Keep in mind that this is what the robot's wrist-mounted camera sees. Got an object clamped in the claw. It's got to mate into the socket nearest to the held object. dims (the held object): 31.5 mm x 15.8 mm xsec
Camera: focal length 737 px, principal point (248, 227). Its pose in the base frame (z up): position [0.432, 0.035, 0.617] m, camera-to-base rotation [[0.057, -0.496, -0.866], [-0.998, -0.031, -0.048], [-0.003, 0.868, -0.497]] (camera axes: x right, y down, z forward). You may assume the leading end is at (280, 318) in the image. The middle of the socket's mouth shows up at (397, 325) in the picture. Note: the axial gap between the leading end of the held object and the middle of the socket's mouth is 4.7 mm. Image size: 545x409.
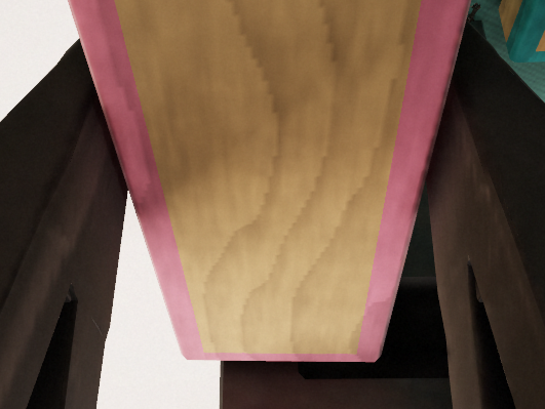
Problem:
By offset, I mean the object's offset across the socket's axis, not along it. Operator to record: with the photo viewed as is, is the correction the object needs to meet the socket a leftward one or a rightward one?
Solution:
Rightward
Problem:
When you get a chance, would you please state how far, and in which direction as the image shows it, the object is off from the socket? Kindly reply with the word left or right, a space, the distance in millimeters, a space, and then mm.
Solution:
left 19 mm
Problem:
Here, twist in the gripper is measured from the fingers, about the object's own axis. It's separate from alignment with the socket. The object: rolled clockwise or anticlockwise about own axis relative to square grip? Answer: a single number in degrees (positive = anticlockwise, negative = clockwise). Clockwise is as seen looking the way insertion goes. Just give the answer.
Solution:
-1
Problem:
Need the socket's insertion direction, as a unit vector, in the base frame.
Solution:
[-1.00, -0.09, 0.00]
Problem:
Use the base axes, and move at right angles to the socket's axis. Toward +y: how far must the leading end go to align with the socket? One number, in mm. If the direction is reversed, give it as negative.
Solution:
-20
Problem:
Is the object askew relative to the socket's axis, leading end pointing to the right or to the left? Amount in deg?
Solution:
right, 2°
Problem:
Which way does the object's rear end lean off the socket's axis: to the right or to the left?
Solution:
left
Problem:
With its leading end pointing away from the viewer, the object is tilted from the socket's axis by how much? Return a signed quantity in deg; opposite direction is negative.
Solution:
-3
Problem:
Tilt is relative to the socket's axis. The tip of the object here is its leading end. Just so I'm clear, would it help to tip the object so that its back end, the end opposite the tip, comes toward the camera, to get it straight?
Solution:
Yes
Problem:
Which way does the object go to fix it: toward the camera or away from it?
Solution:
Away from the camera, 5 mm.
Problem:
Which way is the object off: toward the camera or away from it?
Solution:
Toward the camera, 5 mm.
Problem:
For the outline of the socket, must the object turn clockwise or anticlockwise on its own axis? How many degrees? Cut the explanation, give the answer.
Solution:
anticlockwise, 2°
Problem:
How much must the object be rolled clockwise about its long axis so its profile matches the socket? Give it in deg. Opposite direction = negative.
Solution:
-2
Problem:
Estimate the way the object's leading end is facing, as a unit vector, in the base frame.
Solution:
[-0.99, -0.11, 0.05]
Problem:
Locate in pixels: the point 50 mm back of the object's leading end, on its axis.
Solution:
(274, 114)
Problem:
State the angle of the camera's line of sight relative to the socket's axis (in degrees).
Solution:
24°
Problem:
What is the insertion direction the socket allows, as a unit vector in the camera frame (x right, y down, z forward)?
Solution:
[0.03, 0.50, 0.87]
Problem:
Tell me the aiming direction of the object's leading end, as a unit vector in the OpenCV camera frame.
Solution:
[0.05, 0.54, 0.84]
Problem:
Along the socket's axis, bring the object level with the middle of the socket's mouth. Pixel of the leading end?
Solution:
(280, 329)
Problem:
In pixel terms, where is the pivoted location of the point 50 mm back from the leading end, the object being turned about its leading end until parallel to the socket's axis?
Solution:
(282, 132)
